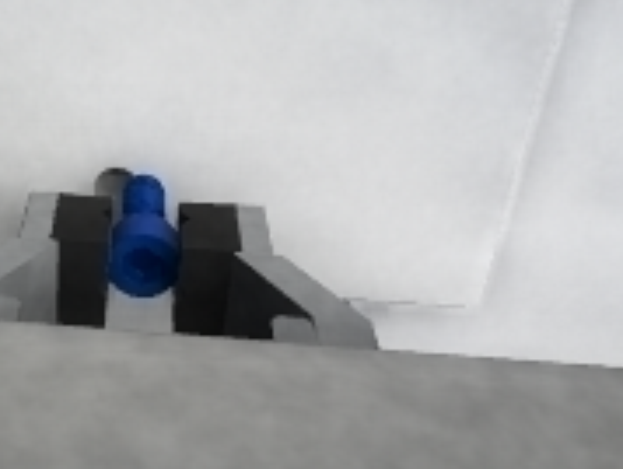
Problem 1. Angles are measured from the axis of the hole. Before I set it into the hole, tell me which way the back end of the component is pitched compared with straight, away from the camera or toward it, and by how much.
Toward the camera by 3.1°

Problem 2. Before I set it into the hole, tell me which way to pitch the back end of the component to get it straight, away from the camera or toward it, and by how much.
Away from the camera by 3.1°

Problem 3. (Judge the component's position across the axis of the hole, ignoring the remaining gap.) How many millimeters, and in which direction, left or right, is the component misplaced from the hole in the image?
5.5 mm, right
